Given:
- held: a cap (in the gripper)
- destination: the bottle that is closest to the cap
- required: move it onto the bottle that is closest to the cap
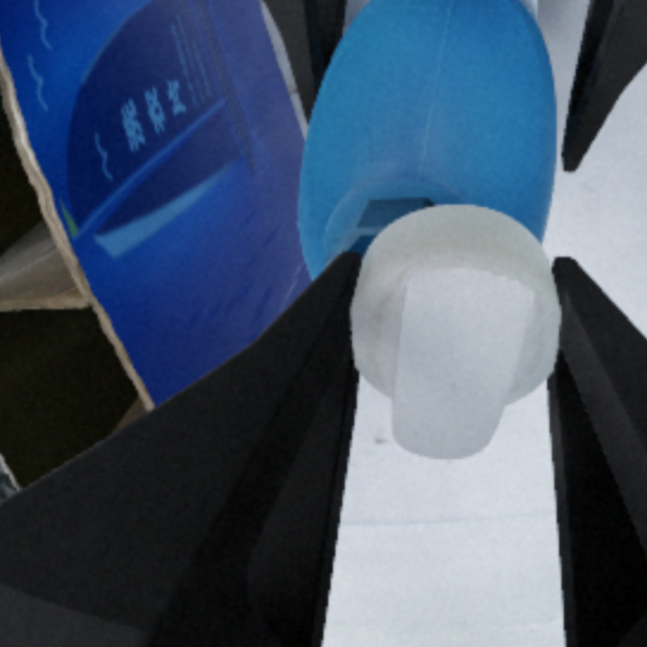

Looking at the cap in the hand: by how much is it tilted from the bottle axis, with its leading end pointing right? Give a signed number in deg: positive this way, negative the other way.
-5
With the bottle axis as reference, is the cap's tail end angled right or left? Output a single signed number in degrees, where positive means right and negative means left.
5
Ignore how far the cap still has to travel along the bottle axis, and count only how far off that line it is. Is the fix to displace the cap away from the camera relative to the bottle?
Yes
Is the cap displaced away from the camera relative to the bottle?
No
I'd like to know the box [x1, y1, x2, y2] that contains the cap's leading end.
[359, 204, 552, 356]
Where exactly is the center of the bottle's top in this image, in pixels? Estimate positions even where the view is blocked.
[398, 290]
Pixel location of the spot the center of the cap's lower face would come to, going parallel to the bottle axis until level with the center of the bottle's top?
[456, 279]
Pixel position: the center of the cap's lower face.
[455, 286]
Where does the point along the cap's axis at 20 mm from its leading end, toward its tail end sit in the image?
[454, 370]
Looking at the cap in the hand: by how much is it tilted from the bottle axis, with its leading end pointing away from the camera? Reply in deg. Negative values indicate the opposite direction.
-3
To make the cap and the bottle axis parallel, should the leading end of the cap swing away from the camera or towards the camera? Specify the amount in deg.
Away, 3 degrees
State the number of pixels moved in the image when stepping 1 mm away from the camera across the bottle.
4.8
